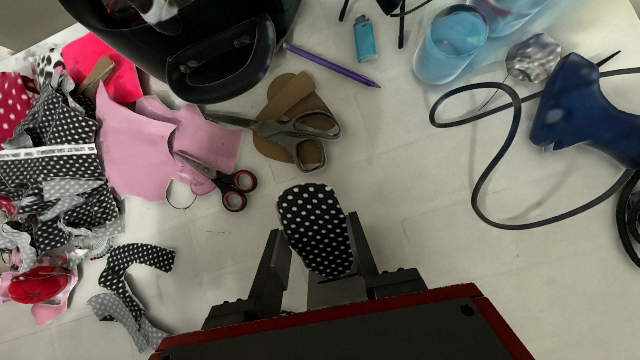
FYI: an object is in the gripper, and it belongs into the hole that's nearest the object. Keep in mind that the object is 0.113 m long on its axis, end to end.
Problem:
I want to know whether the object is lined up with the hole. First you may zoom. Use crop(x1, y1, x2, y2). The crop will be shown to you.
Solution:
crop(220, 160, 410, 350)
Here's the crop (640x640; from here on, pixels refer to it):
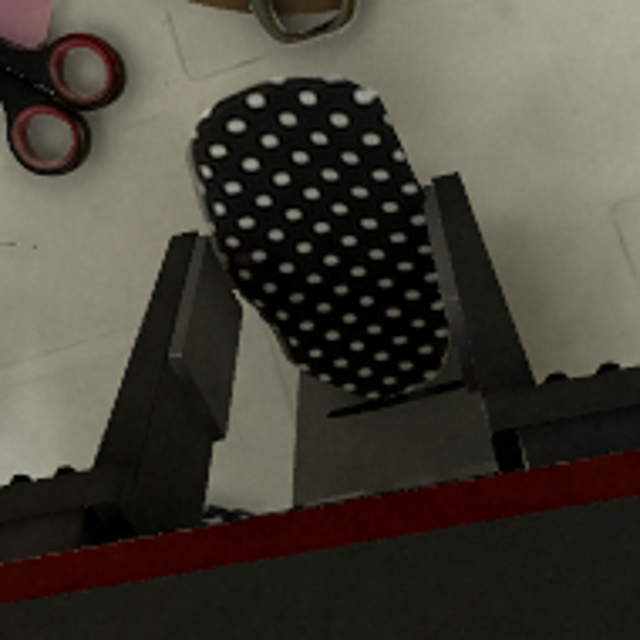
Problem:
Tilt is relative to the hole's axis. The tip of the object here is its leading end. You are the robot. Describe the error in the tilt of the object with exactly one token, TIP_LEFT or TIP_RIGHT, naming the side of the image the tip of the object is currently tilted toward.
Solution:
TIP_LEFT
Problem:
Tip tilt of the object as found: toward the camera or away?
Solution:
As found, the tip is tilted 7° away from the camera.
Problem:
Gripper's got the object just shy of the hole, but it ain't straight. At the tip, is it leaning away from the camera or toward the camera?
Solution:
Away
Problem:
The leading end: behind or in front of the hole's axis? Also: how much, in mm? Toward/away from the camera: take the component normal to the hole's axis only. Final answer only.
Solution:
In front, 6.1 mm
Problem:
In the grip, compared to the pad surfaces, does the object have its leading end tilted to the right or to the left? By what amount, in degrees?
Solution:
Right, 1°
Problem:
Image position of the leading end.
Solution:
x=390, y=395
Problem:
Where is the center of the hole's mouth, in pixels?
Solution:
x=399, y=399
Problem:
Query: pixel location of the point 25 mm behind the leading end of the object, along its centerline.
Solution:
x=369, y=342
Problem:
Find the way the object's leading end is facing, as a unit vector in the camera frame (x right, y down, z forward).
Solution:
[0.27, 0.81, 0.52]
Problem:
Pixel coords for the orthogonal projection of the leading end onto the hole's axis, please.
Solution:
x=388, y=376
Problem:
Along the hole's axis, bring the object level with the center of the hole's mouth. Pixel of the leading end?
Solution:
x=401, y=417
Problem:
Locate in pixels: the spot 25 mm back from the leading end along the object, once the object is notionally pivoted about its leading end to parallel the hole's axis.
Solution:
x=362, y=335
